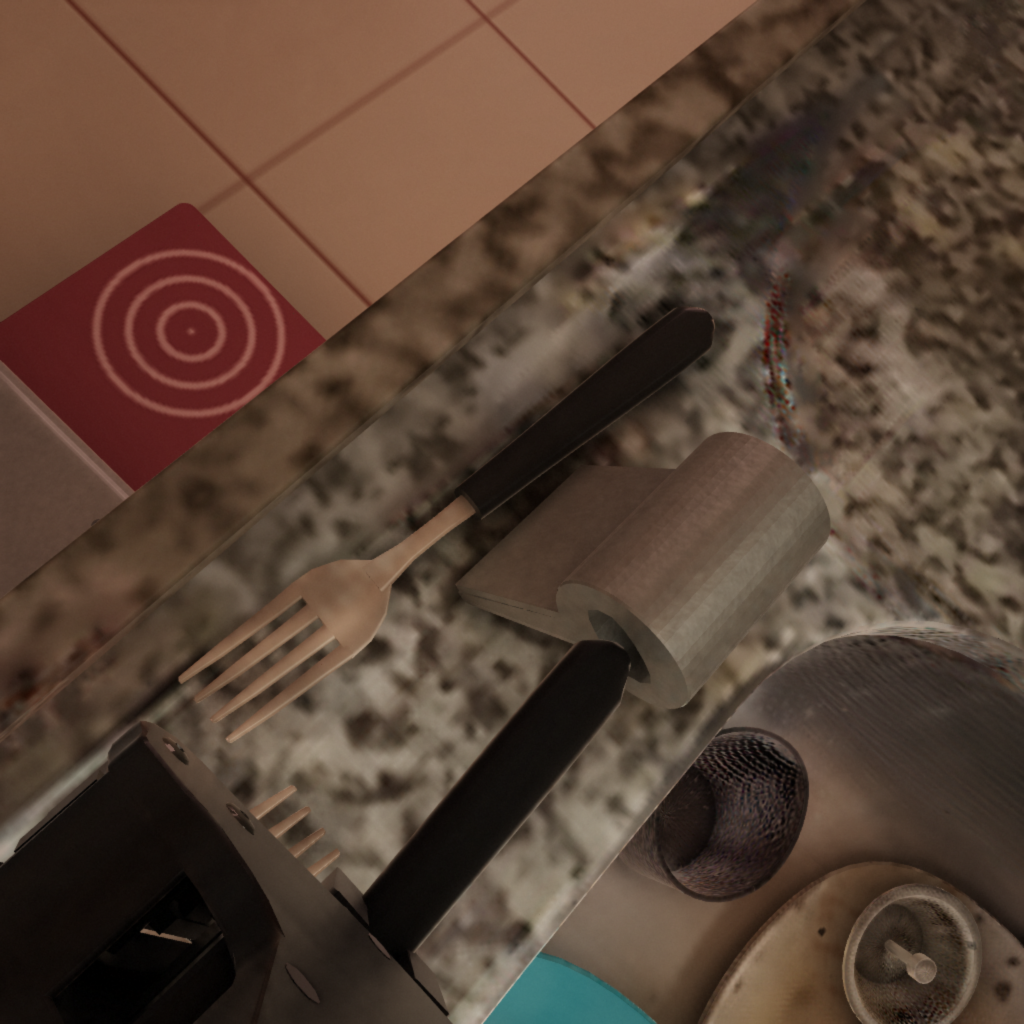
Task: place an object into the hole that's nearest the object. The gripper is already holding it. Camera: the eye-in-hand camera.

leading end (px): (613, 655)
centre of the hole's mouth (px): (619, 647)
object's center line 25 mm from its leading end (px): (545, 736)
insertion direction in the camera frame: [0.67, -0.63, 0.39]
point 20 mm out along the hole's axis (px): (558, 713)
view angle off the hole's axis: 68.0 degrees
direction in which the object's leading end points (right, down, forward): [0.58, -0.53, 0.62]
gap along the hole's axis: 5.0 mm
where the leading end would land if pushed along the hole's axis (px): (628, 638)
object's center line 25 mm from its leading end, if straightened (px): (532, 742)
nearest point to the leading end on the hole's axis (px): (604, 662)

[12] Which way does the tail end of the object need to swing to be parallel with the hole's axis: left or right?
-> left

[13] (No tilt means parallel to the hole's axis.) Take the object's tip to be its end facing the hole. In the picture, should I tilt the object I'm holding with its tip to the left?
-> No

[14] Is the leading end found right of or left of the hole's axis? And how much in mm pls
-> 0.2 mm right

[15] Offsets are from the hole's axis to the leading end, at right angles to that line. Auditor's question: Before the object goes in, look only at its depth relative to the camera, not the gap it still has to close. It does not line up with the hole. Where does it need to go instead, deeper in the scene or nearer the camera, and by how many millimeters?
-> Deeper in the scene, 6.9 mm

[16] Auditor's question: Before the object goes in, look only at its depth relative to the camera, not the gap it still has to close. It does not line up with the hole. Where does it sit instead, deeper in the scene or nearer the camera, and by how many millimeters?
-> Nearer the camera, 6.9 mm

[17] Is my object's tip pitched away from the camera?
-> Yes.

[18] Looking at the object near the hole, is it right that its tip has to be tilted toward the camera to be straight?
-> Yes
